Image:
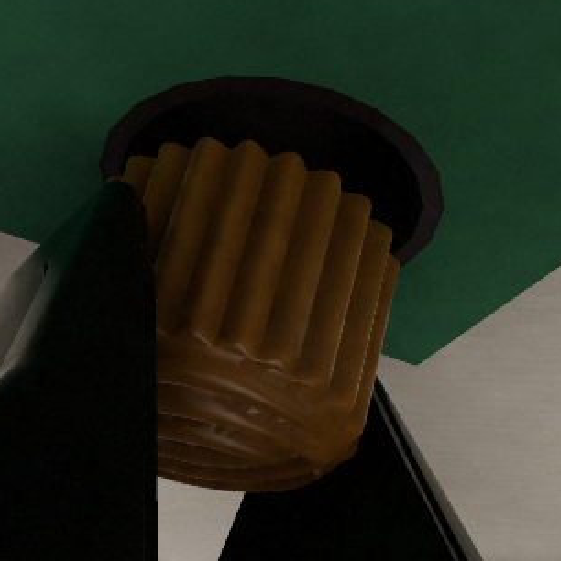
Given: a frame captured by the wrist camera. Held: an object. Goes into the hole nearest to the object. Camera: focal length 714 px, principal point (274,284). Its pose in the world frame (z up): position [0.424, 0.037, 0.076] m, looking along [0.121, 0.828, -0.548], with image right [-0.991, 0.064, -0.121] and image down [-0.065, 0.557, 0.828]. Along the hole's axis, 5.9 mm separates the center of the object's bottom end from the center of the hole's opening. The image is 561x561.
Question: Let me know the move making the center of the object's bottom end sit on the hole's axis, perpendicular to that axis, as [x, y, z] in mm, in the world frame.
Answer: [-1.6, -0.2, 0.0]
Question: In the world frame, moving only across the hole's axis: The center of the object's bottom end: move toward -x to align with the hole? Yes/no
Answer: yes
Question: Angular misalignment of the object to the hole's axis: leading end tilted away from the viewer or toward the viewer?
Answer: away
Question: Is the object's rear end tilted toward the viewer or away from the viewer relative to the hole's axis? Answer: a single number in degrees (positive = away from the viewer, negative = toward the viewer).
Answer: -6
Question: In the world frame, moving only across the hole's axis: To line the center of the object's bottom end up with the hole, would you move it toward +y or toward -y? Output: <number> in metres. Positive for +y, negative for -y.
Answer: -0.0002
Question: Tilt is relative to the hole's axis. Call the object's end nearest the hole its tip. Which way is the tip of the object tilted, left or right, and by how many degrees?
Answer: Right, 5 degrees
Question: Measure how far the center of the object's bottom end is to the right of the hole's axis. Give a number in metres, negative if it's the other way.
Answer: -0.0015
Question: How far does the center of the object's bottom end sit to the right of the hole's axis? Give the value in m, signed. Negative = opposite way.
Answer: -0.0015
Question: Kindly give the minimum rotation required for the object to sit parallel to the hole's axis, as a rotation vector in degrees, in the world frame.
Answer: [-7, -3, 0]
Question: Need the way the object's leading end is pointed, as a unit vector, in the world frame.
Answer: [-0.06, 0.12, -0.99]
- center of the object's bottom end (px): (246,249)
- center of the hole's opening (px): (269,203)
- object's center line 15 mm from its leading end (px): (209,374)
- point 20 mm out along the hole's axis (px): (241,376)
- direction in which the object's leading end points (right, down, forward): [0.19, -0.75, 0.64]
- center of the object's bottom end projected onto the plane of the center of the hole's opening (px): (254,203)
